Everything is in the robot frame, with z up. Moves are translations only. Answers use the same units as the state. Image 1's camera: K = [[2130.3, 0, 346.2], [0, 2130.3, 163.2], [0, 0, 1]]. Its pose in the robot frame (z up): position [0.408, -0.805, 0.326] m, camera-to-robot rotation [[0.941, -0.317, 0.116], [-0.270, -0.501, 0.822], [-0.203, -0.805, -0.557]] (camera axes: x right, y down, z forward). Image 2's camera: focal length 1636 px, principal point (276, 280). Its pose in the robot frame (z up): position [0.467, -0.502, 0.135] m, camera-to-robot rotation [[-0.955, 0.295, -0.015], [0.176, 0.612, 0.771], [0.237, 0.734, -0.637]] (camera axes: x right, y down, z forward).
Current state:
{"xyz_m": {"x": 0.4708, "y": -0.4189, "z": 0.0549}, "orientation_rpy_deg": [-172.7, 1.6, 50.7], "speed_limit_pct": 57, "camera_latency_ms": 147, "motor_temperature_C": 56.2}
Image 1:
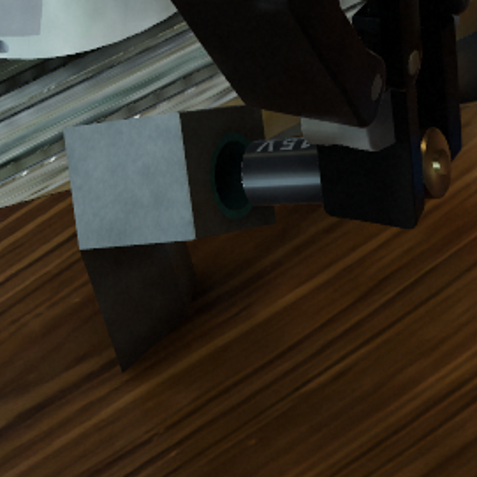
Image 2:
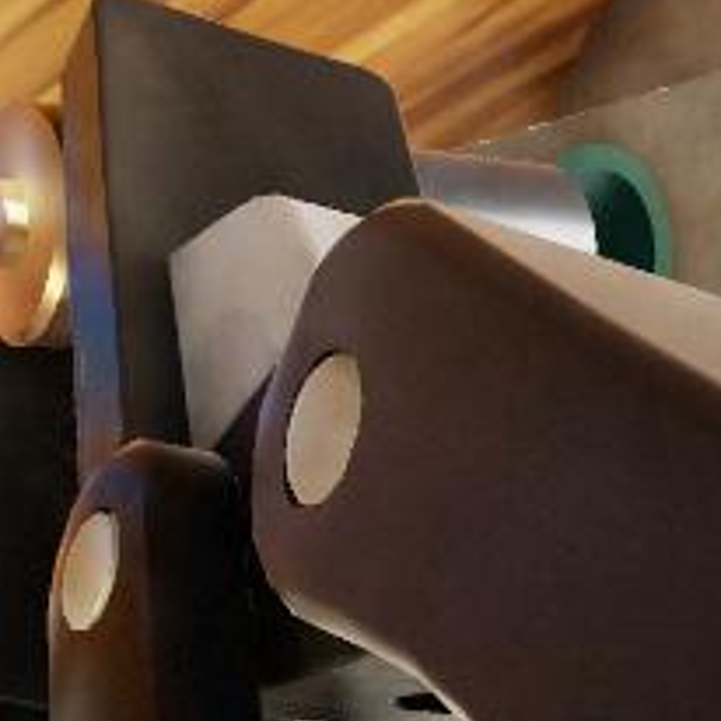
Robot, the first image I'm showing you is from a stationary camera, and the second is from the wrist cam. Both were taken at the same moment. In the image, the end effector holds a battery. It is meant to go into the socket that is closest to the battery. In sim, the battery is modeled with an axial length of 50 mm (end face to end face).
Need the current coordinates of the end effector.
{"x": 0.4708, "y": -0.4189, "z": 0.0549}
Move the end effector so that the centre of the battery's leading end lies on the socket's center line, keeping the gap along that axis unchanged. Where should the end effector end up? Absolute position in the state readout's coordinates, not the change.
{"x": 0.4710, "y": -0.4188, "z": 0.0547}
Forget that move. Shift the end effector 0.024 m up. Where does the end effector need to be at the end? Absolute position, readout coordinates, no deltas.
{"x": 0.4708, "y": -0.4189, "z": 0.0789}
